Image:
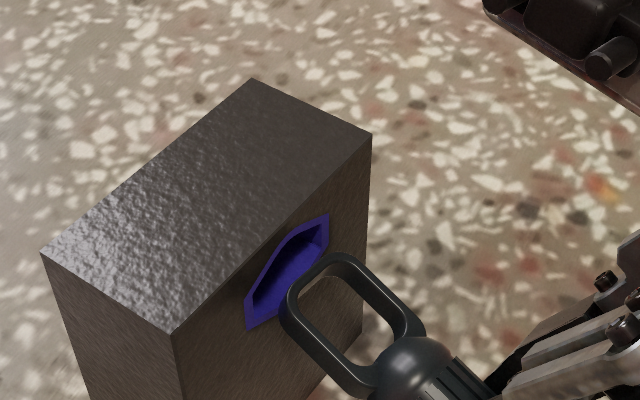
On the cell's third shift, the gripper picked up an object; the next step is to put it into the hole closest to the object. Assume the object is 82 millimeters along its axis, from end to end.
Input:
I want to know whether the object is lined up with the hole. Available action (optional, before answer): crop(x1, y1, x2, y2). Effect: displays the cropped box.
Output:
crop(220, 60, 560, 400)
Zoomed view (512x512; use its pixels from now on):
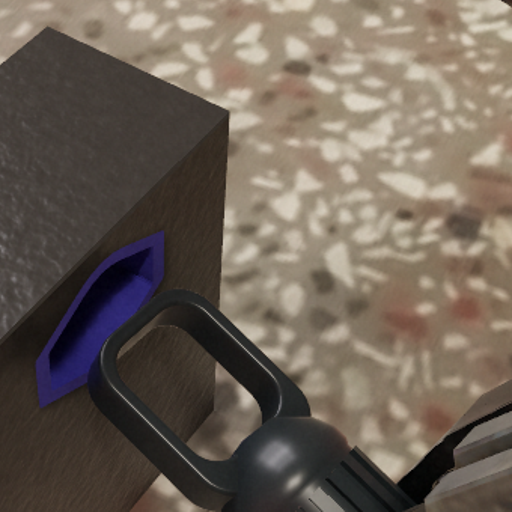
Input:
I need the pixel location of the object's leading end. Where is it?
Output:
(126, 326)
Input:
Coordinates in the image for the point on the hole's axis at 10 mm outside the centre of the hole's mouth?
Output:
(146, 341)
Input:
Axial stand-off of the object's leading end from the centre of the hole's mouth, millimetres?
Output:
4.8 mm
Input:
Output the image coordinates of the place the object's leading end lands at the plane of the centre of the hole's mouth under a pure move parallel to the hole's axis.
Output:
(105, 314)
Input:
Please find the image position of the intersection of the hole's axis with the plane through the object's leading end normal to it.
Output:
(124, 328)
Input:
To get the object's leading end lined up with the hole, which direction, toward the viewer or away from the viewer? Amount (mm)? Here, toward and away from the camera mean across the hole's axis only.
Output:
Toward, 0.2 mm
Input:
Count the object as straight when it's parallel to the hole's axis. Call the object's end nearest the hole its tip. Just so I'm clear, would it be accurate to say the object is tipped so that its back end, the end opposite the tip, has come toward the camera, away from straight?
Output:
No
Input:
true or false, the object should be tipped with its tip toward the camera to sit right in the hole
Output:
false
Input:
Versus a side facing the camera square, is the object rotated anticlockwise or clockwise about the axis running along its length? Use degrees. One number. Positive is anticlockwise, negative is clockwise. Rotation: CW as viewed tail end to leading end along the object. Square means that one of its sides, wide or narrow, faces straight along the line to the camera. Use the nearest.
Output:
-30
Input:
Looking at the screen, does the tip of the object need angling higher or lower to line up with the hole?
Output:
Lower
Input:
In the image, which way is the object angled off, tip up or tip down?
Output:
Tip up
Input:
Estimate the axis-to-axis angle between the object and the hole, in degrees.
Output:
20°
